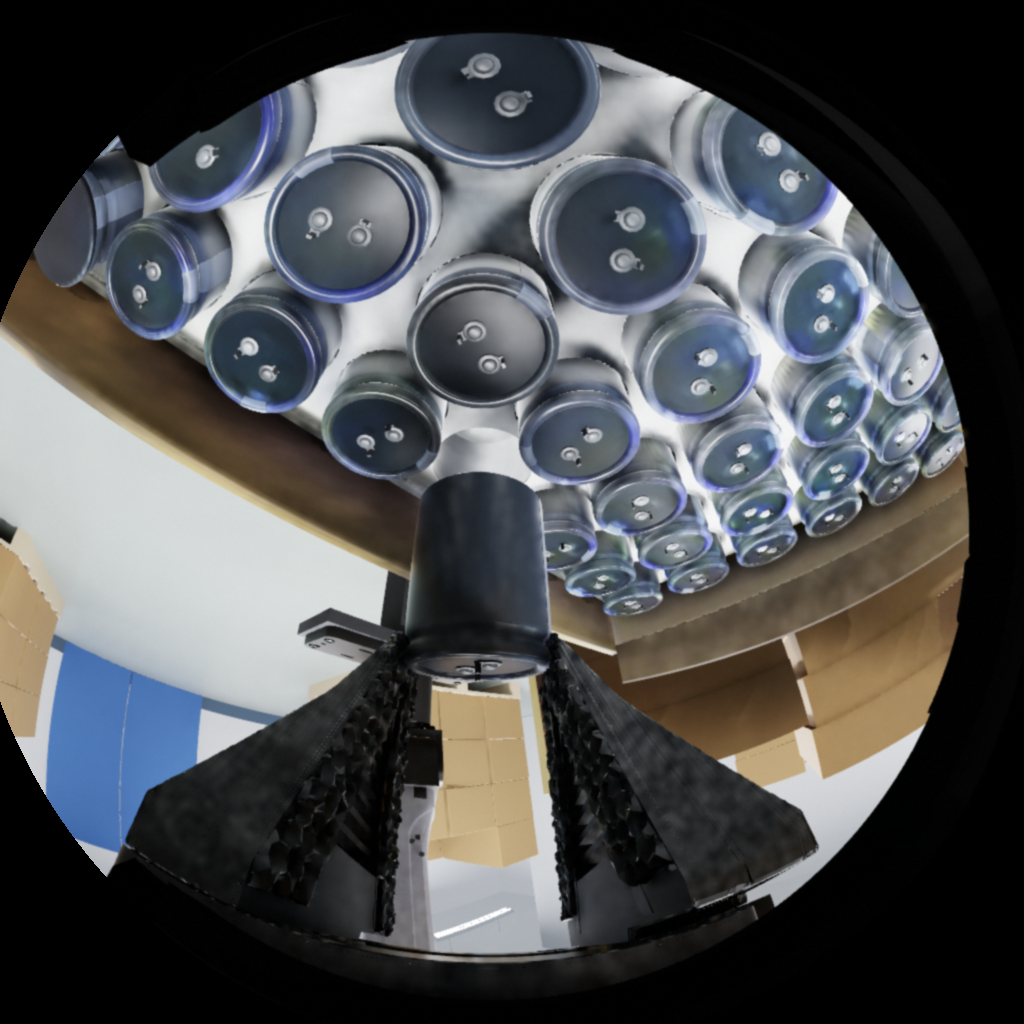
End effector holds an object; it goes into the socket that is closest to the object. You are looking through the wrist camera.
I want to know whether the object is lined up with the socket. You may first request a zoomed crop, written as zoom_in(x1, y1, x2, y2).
zoom_in(270, 250, 720, 700)
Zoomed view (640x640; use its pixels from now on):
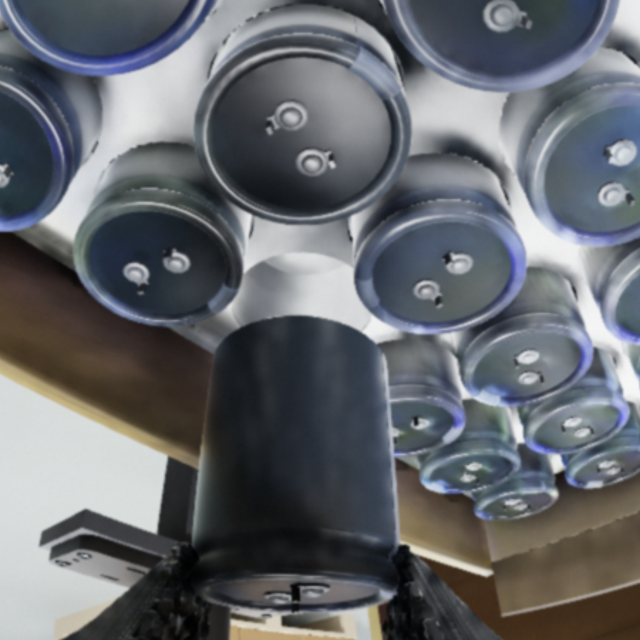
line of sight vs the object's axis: 55°
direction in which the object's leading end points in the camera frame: [-0.03, -0.83, 0.56]

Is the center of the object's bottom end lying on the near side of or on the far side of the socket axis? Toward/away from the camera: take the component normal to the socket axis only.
near side

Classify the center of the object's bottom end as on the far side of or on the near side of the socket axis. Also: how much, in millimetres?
14.2 mm to the near side
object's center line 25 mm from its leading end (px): (297, 472)
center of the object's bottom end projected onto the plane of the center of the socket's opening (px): (303, 269)
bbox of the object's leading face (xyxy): [212, 311, 386, 411]
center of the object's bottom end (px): (299, 367)
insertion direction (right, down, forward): [-0.02, -0.81, 0.59]
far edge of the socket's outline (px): (300, 351)
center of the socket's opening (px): (302, 307)
